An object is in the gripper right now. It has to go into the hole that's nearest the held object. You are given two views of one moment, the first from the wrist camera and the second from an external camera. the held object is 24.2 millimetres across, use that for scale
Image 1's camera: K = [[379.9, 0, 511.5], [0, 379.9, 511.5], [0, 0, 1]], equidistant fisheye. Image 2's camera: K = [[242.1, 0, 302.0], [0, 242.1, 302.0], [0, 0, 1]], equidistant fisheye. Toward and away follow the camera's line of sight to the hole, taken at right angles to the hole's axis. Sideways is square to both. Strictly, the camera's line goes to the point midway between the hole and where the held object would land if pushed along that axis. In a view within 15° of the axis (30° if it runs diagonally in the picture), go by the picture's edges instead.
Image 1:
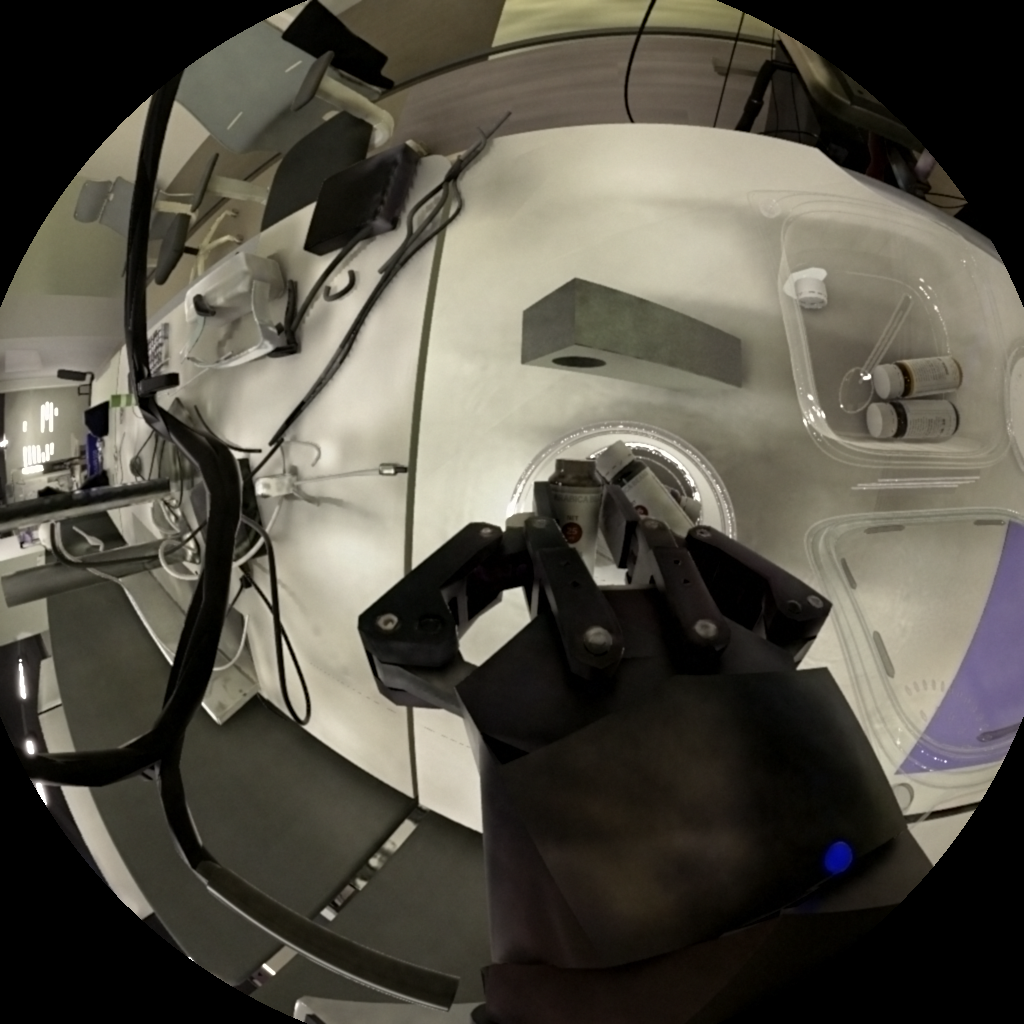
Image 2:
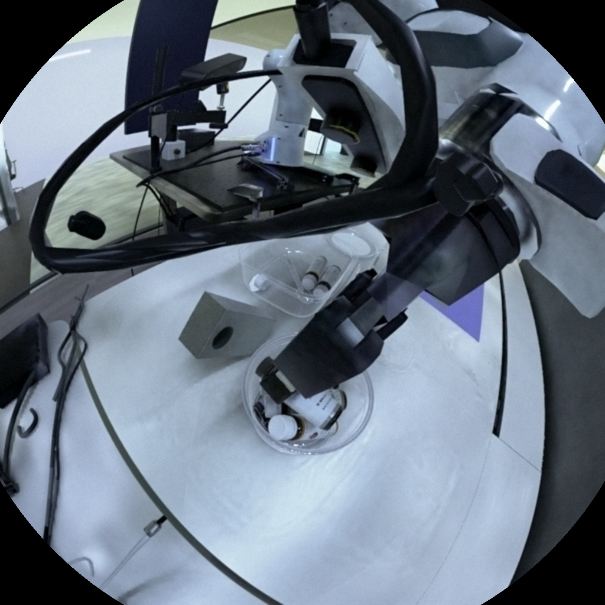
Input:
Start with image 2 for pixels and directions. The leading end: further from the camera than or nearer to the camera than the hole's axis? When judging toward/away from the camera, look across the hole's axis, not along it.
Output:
nearer

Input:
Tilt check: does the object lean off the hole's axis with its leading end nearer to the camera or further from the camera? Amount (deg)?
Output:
0°

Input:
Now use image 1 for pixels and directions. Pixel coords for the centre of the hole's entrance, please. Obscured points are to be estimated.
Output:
x=579, y=362

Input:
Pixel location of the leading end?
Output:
x=575, y=459

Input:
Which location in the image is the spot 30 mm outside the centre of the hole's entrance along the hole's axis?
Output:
x=576, y=426

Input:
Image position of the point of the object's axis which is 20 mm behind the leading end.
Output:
x=573, y=504

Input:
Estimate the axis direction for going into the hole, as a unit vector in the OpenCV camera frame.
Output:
[0.04, -0.98, -0.19]

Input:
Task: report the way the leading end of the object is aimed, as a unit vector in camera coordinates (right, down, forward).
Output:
[0.04, -0.98, -0.19]

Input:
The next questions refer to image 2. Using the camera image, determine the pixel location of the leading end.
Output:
x=262, y=365

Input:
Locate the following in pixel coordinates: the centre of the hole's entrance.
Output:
x=222, y=338

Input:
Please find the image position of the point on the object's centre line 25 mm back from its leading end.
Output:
x=287, y=384

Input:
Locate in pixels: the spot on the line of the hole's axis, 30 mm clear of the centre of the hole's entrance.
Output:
x=247, y=359

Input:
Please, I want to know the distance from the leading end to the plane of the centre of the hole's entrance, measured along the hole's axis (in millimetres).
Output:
44.8

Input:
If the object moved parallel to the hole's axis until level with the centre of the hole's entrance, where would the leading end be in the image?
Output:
x=224, y=332

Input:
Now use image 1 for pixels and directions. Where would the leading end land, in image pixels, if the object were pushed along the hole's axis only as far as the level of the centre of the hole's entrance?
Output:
x=579, y=359
